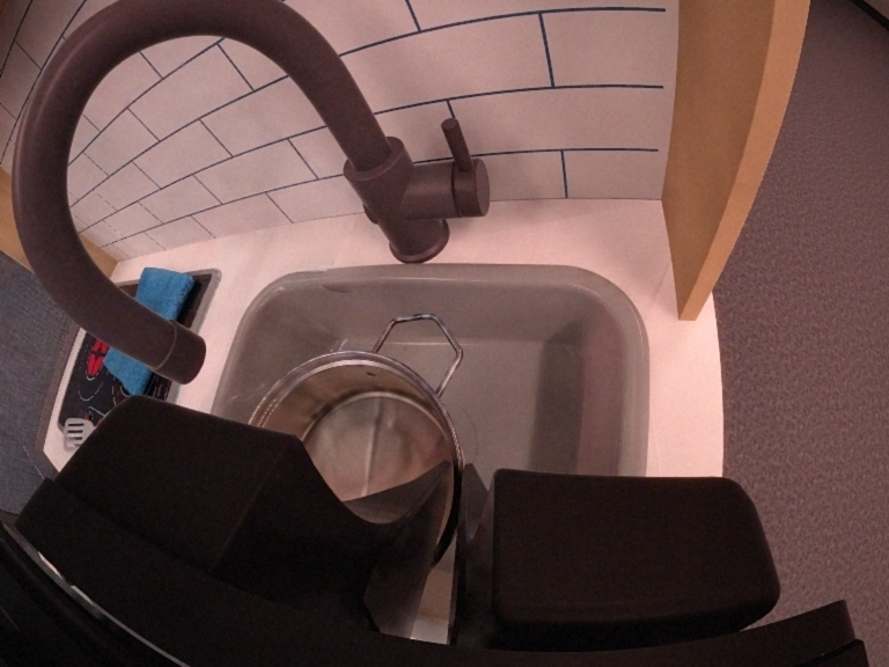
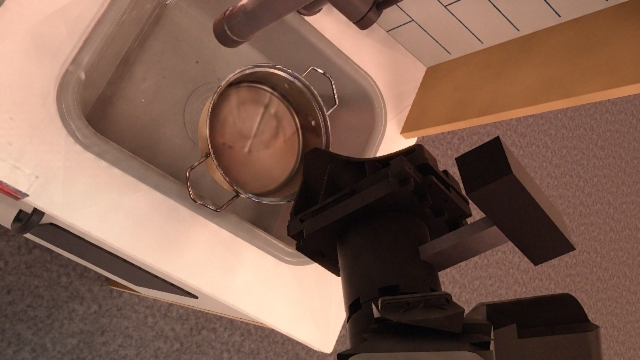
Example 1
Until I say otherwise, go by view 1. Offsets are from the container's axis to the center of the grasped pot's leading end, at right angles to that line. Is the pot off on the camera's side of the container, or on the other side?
the camera's side
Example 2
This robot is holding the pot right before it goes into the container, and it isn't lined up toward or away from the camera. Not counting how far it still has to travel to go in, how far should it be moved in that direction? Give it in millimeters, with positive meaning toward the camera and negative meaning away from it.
-12.9 mm
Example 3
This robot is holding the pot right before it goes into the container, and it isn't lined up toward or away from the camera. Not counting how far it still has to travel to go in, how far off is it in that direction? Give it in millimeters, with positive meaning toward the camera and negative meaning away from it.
+12.9 mm
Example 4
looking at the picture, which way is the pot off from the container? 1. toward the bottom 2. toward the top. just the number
1
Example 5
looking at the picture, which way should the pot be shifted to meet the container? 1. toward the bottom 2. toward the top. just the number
2
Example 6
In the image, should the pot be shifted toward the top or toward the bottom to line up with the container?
Toward the top
